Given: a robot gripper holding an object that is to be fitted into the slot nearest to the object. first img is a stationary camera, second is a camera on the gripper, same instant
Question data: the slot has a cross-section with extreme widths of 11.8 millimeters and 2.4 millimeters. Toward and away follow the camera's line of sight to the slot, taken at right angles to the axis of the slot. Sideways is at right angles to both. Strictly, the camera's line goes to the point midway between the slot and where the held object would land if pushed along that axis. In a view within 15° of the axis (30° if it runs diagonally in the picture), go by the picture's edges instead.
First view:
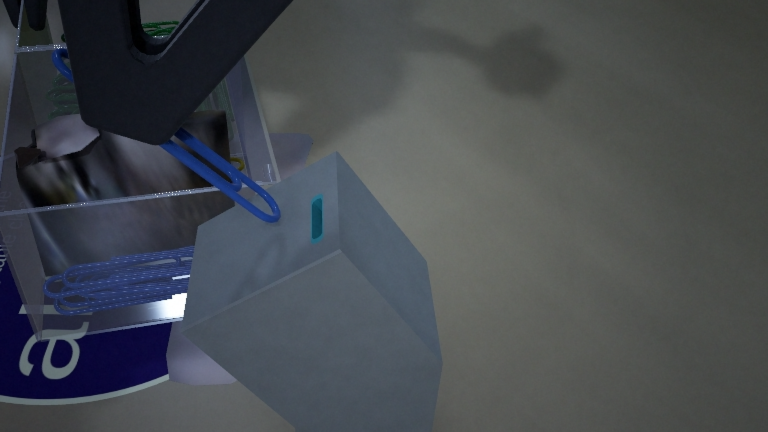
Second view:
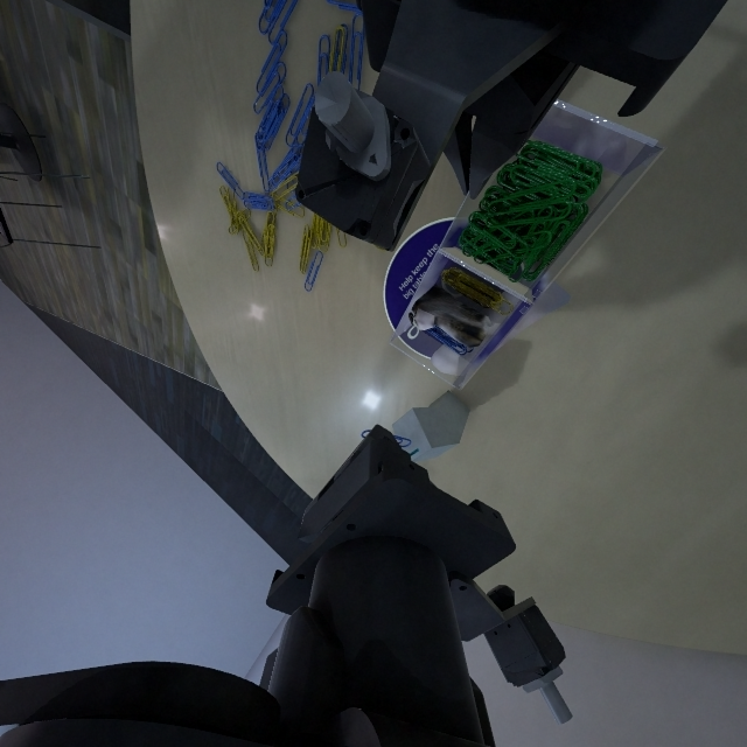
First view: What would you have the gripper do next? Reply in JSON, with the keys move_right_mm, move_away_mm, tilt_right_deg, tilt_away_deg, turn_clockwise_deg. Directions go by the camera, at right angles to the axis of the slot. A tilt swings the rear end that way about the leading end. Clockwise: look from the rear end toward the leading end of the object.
{"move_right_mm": 5.2, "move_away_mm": -4.6, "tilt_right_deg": 10, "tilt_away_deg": -12, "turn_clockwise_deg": 9}

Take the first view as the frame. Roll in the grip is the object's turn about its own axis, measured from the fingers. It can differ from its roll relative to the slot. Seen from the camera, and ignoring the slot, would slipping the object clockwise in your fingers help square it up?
No

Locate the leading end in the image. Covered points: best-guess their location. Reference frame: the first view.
(279, 217)

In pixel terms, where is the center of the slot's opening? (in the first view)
(317, 218)

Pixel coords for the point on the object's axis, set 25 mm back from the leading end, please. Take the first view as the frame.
(175, 140)

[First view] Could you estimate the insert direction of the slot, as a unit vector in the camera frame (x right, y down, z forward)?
[0.52, 0.63, 0.58]

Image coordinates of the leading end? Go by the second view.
(409, 444)

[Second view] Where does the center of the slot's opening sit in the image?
(414, 452)

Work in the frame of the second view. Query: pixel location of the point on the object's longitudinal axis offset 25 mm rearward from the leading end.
(388, 438)

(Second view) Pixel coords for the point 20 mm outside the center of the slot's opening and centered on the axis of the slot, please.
(397, 455)

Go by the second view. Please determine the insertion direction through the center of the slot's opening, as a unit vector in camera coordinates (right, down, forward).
[0.77, 0.07, 0.63]

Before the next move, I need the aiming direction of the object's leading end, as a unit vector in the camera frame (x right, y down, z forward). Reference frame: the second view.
[0.77, 0.33, 0.55]

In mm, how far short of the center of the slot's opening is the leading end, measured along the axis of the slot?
3.1 mm

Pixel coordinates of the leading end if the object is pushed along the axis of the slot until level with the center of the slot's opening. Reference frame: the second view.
(412, 444)

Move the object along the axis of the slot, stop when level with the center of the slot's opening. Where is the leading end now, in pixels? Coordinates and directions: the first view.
(289, 226)
